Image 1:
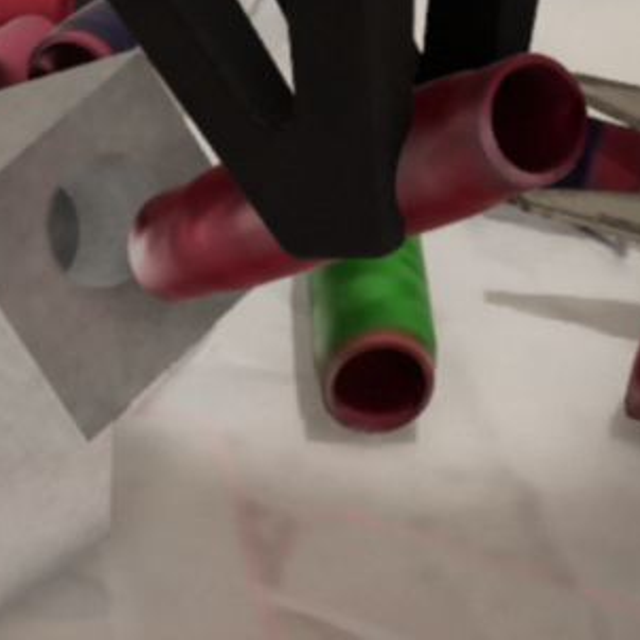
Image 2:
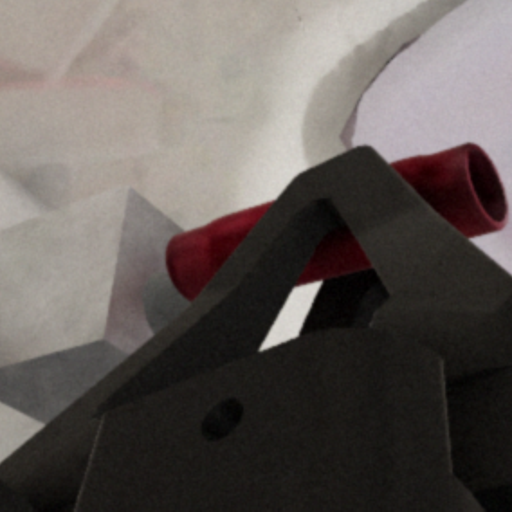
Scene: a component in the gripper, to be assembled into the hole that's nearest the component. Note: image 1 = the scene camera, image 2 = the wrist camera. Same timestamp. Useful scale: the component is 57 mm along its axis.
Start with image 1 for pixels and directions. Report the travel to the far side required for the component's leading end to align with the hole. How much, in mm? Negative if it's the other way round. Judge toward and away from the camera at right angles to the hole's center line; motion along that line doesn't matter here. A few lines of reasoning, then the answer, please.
Image 1: leading end at [177, 245], hole at [106, 219]
Image 2: leading end at [192, 269], hole at [173, 313]
Let g be the gap along the axis, d the offset away from image 1's camera, and s the offset downward in image 1
s ≈ 4.5 mm
In image 1 it looks 7.1 mm out along the axis: 0.58 g + 0.81 d - 0.01 s = 7.1
In image 2 it looks 5.2 mm out along the axis: 0.82 g - 0.29 d + 0.49 s = 5.2
Solving: g = 5.4 mm, d = 5.0 mm
=> -5.0

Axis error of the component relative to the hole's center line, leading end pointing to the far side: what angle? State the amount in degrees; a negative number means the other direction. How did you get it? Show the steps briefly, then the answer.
If it were straight, the component would be seen about 37° from end-on
It's seen about 39° from end-on
Its back end leans 39 - 37 = 2° to the far side, so its leading end points to the near side
=> -2

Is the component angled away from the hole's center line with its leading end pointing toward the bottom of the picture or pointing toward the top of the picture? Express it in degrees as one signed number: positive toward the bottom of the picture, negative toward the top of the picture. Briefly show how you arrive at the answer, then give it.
Leading end at [177, 245]
50 mm back along its center line: [484, 136]
If it were straight, that would be at [483, 185]
The difference has a component of 48.2 px toward the top of the picture
At about 10.35 px/mm, that's 48.2 / 10.35 = 4.7 mm
Its back end leans asin(4.7 / 50) = 5° that way, so its leading end points toward the bottom of the picture
=> +5
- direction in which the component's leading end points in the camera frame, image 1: [-0.55, 0.21, 0.81]
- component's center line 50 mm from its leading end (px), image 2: [443, 198]
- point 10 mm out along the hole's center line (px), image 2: [218, 300]
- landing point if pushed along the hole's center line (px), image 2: [168, 276]
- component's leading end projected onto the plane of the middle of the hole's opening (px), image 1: [149, 251]
